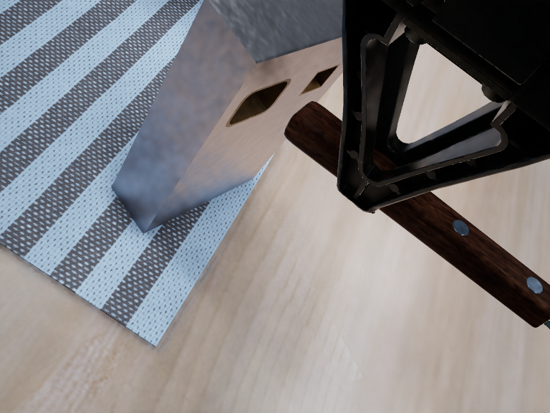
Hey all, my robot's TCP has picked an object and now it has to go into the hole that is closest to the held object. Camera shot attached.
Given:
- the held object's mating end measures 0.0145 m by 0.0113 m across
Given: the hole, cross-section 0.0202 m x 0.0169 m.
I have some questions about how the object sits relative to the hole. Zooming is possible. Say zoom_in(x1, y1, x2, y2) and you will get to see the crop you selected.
zoom_in(200, 0, 370, 170)
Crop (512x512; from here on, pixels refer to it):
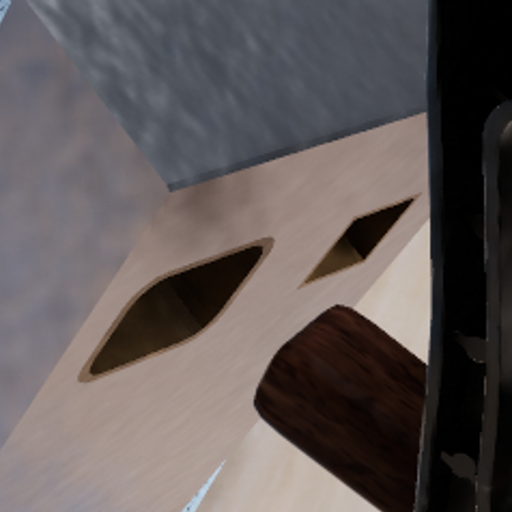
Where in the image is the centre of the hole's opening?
[176, 310]
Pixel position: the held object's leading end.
[290, 350]
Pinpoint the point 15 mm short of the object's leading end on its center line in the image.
[398, 434]
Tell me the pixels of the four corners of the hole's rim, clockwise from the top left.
[145, 285], [275, 238], [204, 332], [78, 382]
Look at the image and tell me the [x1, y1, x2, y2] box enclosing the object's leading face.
[246, 298, 334, 403]
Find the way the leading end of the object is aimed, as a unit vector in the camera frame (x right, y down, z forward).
[-0.77, -0.62, 0.13]
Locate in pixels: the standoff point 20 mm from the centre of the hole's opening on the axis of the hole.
[286, 456]
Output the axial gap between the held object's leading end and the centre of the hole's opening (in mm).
10.1 mm
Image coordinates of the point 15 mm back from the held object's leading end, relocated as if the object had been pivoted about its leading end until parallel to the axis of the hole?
[373, 458]
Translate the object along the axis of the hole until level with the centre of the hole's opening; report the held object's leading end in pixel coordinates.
[236, 279]
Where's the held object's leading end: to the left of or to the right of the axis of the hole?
right
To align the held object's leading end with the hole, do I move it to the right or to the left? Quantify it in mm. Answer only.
left, 7.2 mm
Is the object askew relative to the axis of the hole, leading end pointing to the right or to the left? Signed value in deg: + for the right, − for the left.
-15
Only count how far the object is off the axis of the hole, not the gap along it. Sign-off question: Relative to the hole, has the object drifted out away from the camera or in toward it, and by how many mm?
Out away from the camera, 4.5 mm
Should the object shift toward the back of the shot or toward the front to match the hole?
Toward the front
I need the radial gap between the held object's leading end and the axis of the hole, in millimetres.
8.5 mm
